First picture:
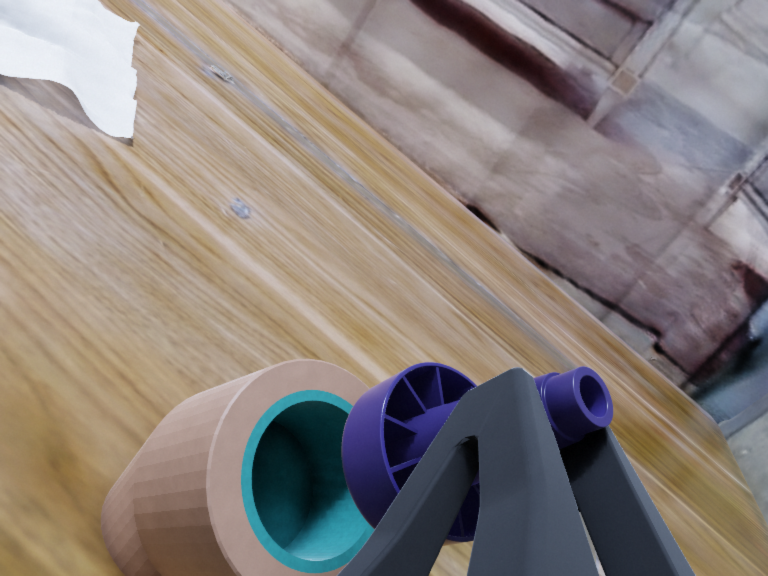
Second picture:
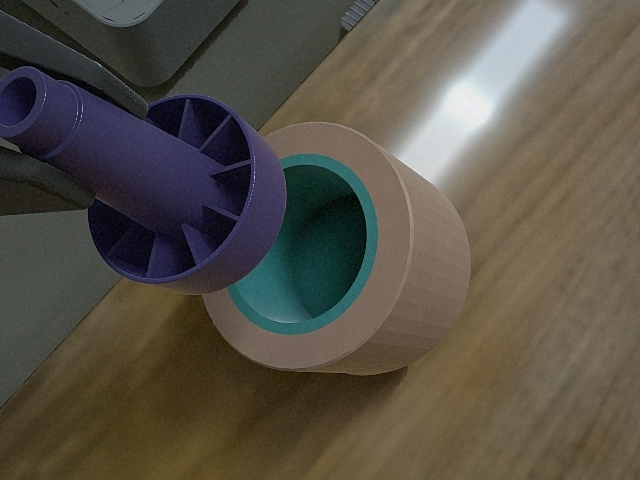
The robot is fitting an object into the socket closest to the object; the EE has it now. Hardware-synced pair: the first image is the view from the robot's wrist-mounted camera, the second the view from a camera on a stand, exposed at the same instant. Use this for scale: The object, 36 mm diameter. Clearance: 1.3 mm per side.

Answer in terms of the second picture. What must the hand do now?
Swing the object's tail end 5.8° down in the image and 4.9° farther from the camera, pivoting on its leading end. Then push it straight in.
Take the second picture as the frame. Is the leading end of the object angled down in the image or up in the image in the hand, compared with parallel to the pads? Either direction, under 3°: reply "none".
none
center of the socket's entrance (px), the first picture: (319, 477)
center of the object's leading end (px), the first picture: (402, 464)
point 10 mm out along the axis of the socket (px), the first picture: (343, 474)
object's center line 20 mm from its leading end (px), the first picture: (467, 441)
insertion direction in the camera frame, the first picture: [-0.66, 0.28, 0.70]
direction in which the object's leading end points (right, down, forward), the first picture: [-0.62, 0.41, 0.67]
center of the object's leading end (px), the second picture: (212, 210)
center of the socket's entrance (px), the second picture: (294, 242)
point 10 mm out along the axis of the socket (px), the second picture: (271, 234)
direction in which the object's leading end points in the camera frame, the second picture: [0.39, 0.25, 0.89]
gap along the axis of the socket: 32 mm
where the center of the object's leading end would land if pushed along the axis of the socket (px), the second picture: (294, 239)
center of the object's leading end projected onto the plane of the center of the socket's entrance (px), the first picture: (317, 476)
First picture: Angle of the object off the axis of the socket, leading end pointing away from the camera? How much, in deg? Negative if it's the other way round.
1.4
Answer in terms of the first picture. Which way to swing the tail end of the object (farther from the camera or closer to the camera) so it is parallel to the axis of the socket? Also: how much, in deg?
1.4° farther
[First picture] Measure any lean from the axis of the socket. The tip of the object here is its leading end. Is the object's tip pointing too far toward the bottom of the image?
Yes
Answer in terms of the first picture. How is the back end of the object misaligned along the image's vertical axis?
Tilted up
